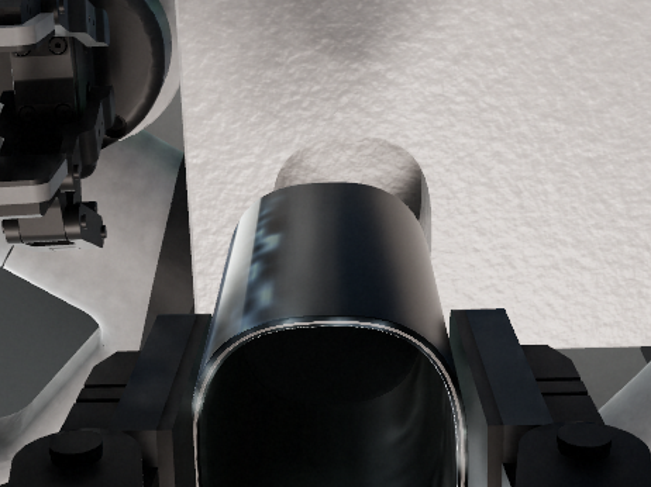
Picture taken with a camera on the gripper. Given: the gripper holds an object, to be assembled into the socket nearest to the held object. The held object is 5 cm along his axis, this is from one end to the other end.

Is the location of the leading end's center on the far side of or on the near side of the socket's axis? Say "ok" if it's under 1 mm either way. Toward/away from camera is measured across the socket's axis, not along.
near side
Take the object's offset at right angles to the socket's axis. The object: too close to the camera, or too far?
Too close
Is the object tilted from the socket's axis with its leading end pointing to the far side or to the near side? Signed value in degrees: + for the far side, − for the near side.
-1
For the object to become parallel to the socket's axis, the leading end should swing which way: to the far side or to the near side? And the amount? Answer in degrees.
far side, 1°
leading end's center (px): x=329, y=295
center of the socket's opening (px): x=351, y=228
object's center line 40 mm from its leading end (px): x=329, y=426
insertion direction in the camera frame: [0.02, -0.26, 0.97]
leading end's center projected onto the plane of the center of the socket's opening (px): x=330, y=181
